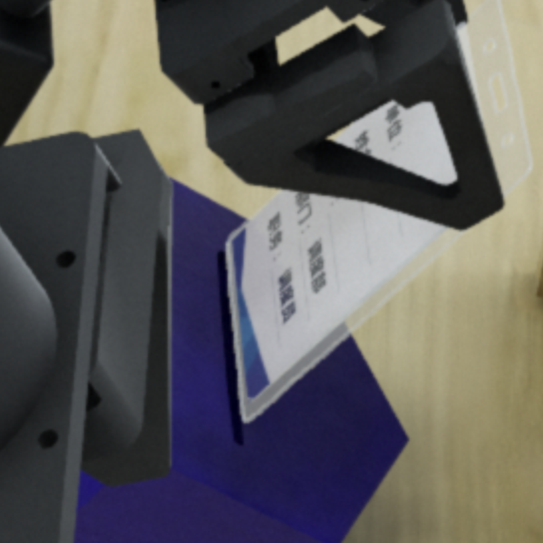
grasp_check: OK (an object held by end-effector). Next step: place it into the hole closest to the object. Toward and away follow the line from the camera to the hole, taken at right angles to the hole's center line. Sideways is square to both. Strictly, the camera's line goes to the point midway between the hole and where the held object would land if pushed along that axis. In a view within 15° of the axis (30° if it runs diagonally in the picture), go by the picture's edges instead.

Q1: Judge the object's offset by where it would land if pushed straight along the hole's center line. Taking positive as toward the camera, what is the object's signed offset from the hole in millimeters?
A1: +17 mm
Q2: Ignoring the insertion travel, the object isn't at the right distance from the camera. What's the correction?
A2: Move it farther from the camera.
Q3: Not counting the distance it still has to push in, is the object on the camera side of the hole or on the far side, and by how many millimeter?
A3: On the camera side, 17 mm.
